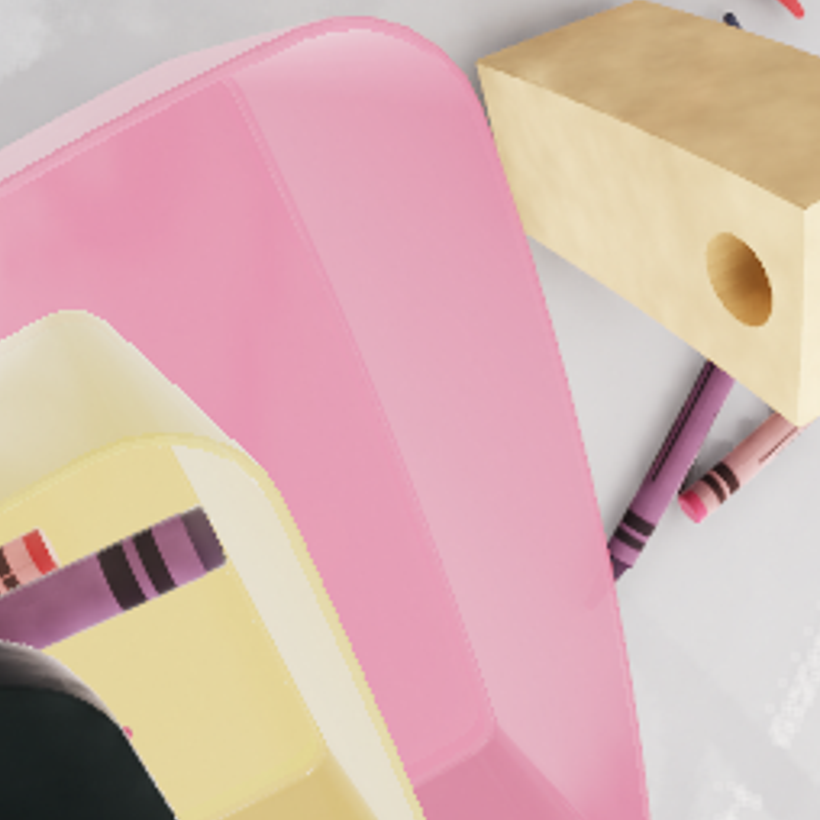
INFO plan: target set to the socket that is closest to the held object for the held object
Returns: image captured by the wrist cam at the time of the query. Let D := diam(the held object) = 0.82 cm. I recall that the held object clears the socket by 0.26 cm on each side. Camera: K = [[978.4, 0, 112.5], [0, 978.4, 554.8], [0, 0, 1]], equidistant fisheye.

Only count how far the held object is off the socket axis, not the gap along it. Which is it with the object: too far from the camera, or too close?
Too far from the camera, 3.8 mm.
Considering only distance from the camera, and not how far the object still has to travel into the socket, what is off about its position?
It is too far from the camera
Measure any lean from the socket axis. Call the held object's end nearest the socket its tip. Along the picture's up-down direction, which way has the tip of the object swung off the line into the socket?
Downward
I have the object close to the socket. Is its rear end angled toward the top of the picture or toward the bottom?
Top
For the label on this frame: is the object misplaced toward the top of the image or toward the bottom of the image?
Top
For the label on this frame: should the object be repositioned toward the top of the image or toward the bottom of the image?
Bottom
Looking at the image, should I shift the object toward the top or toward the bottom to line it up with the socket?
Shift it toward the bottom of the image.
